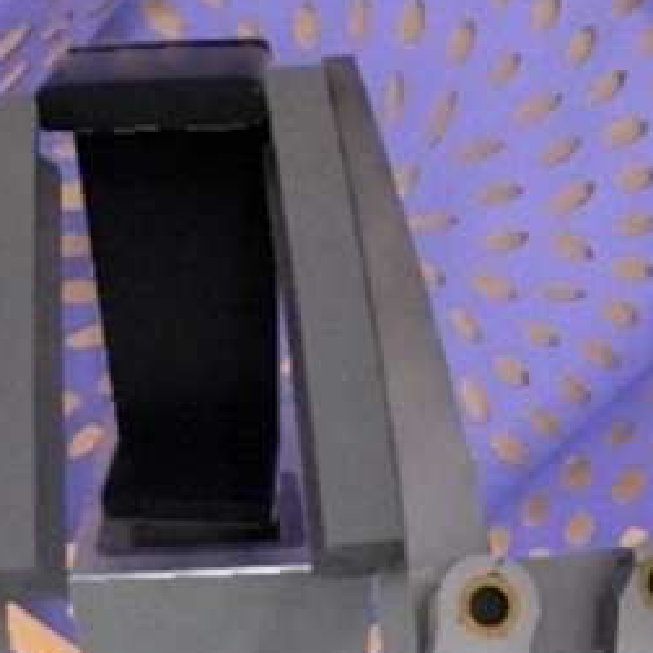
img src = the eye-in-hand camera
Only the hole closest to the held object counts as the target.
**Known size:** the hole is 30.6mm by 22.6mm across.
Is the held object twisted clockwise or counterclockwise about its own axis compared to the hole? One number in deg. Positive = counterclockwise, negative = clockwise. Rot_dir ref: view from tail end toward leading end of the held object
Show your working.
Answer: Across its leading end, its midline runs from (112, 482) to (279, 488)
Matched to the hole, that would run from (111, 489) to (279, 481)
So it's rolled about 7° clockwise
So: -7

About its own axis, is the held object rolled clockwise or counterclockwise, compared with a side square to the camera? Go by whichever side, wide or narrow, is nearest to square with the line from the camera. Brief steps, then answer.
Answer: Across its leading end, its midline runs from (112, 482) to (279, 488)
Square to the camera, that would run from (111, 492) to (278, 478)
So it's rolled about 10° clockwise
So: clockwise

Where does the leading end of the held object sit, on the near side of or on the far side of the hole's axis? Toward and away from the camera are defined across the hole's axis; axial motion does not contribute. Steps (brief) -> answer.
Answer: Leading end at (195, 485), hole at (201, 511)
Gap along the axis ≈ 8.3 mm
Pushed straight in, it lands at (198, 525)
Its miss has a component of 13.6 px to the near side
Scale that way ≈ 2.87 px/mm
Offset = 13.6 / 2.87 = 4.7 mm
So: near side

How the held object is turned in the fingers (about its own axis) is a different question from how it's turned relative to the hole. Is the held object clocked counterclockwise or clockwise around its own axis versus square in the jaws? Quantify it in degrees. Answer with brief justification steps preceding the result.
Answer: Across its leading end, its midline runs from (112, 482) to (279, 488)
Square in the fingers, that would run from (111, 491) to (278, 479)
So it's rolled about 9° clockwise
So: 9° clockwise

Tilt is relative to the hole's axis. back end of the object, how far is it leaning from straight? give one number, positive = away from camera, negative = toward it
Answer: -12°

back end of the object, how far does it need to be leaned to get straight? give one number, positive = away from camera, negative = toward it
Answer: +12°
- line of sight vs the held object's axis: 48°
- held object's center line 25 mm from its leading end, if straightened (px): (184, 354)
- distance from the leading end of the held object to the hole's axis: 4.8 mm
